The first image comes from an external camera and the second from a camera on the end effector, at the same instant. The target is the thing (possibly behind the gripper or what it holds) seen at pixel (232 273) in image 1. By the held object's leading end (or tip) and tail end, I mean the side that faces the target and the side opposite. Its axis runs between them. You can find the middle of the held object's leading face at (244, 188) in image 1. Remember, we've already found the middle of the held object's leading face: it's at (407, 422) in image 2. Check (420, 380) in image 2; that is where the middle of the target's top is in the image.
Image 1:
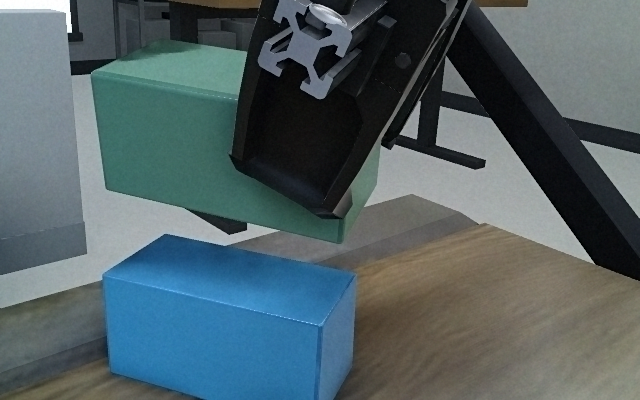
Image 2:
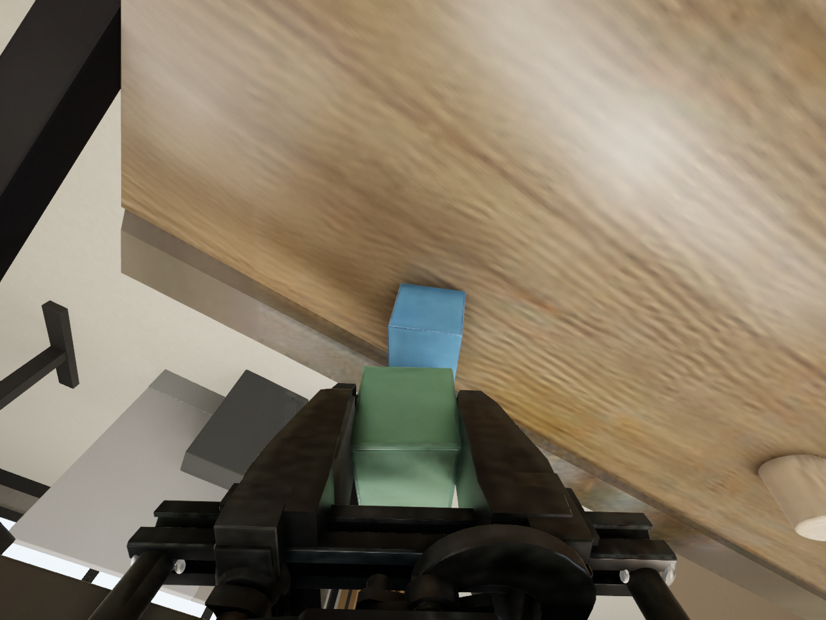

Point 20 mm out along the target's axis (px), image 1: (232, 201)
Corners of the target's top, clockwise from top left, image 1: (98, 273), (165, 232), (360, 272), (321, 326)
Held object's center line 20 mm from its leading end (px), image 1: (243, 113)
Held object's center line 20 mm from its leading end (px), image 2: (406, 473)
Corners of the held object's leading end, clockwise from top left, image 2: (362, 365), (453, 366), (441, 466), (372, 465)
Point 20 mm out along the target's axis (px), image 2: (412, 419)
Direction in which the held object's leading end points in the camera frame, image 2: [0.01, -0.58, 0.81]
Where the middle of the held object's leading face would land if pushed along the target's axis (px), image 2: (417, 376)
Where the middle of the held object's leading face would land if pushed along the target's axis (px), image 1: (243, 272)
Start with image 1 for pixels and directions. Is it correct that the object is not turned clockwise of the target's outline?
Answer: Yes
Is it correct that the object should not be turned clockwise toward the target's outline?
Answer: No
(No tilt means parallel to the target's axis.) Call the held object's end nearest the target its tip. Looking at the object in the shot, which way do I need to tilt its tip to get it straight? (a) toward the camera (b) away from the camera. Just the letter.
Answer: a
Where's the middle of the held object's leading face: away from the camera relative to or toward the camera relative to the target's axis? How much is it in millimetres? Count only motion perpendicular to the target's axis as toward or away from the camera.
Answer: 0.5 mm away
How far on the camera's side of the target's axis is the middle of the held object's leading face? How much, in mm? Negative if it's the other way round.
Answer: -0.5
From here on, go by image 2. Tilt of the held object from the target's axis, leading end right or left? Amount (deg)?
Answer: 9° left
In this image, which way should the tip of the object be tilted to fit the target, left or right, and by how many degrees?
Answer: Right, 9 degrees
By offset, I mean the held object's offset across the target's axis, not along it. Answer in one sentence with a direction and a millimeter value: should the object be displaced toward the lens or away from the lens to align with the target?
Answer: It should be displaced 2.2 mm away from the lens.
